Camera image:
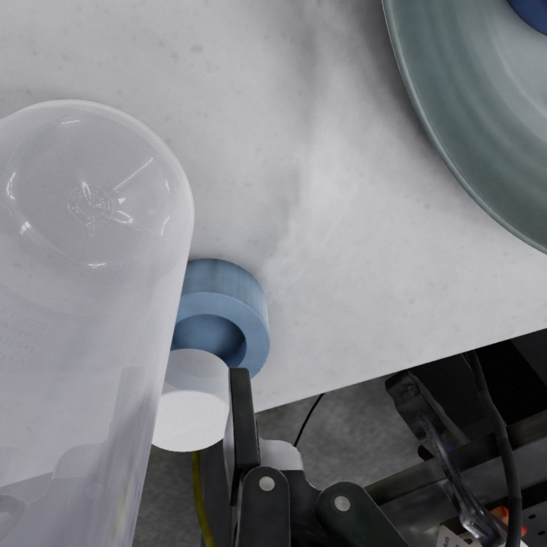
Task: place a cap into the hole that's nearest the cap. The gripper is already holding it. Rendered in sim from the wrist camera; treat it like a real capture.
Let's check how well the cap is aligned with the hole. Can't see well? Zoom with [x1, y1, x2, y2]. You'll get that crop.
[90, 280, 300, 490]
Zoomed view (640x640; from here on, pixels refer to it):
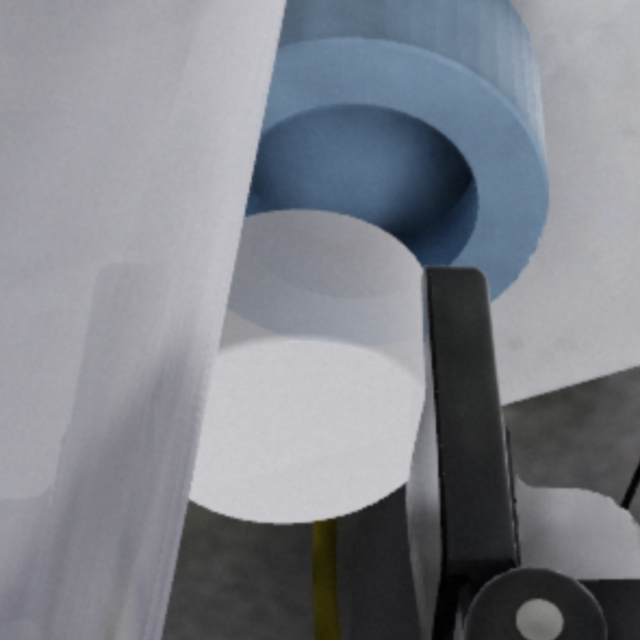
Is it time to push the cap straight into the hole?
No. Swing the cap's rear end 4° to the left and 4° toward the viewer, pivoting on its leading end. Shift the cap 0.53 cm to the right. Then slide it straight in.
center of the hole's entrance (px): [354, 205]
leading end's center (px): [297, 306]
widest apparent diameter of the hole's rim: 249 px
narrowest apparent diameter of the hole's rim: 194 px
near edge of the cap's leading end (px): [307, 209]
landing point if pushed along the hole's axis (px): [311, 199]
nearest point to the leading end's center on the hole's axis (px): [345, 312]
